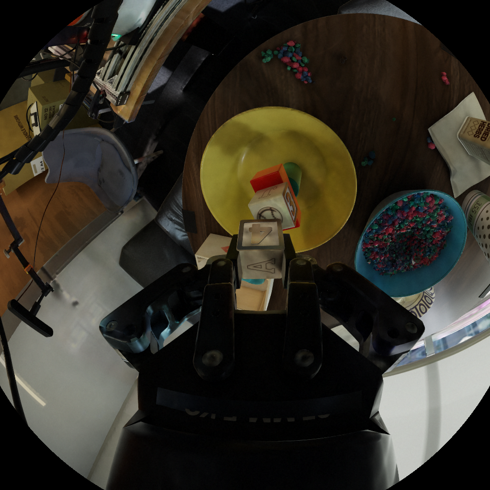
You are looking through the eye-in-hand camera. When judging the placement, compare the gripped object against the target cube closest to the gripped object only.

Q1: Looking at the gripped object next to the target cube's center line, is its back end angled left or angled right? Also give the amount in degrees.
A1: Right, 15°

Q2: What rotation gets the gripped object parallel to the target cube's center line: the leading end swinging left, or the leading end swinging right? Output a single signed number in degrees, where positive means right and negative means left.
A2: 15

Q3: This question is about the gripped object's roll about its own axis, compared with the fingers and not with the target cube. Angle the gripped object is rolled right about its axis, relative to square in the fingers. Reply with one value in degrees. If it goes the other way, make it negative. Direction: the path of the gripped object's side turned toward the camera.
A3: -2

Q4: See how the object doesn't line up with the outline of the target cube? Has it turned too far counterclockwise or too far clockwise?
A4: clockwise

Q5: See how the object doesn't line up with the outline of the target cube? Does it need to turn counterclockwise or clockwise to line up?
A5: counterclockwise

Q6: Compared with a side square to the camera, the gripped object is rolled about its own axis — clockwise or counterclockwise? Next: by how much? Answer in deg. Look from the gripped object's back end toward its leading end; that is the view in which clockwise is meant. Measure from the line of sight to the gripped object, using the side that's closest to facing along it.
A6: Counterclockwise, 2°

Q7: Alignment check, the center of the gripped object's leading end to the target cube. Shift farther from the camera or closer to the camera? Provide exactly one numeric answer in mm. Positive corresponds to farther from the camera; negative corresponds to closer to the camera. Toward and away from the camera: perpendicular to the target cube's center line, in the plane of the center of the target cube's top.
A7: -9.2

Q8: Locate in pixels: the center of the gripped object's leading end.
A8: [261, 234]

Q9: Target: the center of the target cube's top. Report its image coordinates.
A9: [271, 216]

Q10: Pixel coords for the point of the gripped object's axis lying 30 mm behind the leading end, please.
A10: [261, 265]

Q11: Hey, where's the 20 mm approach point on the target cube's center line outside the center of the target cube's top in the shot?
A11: [265, 230]

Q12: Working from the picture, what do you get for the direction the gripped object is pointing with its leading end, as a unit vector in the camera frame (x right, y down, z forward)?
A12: [0.06, -0.69, 0.72]

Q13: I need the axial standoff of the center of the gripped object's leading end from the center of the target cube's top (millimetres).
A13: 15.5 mm

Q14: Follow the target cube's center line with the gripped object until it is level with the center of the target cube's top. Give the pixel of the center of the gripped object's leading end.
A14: [265, 224]
